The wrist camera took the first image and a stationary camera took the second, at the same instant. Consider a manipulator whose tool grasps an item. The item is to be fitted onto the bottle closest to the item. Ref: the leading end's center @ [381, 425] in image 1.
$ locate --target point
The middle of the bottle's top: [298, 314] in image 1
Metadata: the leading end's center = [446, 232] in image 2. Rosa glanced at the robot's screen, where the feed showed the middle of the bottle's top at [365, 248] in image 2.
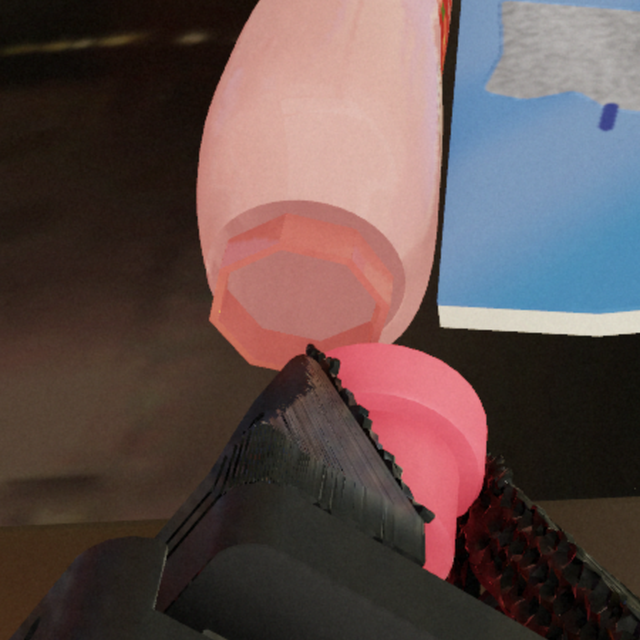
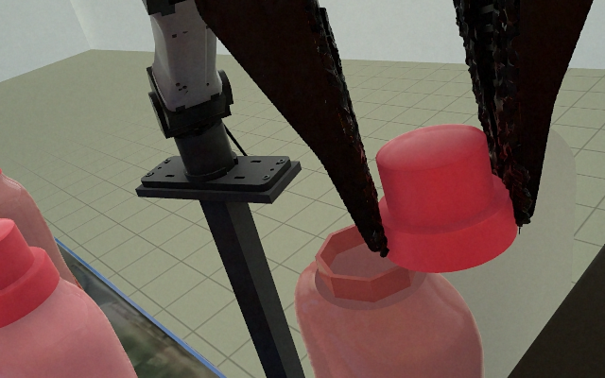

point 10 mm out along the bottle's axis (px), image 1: [288, 358]
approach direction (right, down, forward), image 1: [0.05, -0.57, 0.82]
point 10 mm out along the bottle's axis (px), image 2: [359, 220]
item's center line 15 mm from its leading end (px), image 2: [436, 184]
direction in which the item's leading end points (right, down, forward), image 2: [0.29, 0.87, 0.40]
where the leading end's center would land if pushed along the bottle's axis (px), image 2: [448, 249]
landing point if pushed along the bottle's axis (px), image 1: [384, 399]
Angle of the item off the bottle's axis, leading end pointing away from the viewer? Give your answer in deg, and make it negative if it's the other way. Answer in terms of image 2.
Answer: -3
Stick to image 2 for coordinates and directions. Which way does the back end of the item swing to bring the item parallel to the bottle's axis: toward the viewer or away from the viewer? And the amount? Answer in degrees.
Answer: toward, 3°
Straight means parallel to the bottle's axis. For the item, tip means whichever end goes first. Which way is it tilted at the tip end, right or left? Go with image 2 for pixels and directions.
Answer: right
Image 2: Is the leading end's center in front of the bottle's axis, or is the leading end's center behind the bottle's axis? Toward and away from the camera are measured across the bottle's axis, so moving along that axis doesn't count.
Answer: in front
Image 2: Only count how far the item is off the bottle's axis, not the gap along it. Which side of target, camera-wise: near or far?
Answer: Near.
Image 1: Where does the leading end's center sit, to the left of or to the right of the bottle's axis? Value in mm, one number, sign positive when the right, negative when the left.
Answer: 17.0
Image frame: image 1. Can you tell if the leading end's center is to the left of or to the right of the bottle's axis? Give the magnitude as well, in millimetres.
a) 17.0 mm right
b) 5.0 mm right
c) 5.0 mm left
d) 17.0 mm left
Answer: a
